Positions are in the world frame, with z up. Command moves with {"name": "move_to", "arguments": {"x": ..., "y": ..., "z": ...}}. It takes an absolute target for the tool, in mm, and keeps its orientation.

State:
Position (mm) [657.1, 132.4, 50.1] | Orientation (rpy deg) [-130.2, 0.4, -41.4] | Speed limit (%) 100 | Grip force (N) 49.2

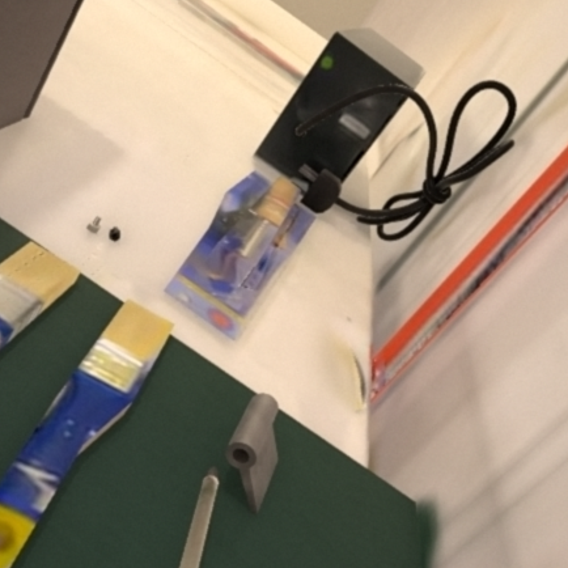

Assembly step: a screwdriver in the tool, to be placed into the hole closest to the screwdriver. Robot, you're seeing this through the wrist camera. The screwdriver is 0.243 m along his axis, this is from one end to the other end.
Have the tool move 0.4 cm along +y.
{"name": "move_to", "arguments": {"x": 657.1, "y": 136.4, "z": 50.1}}
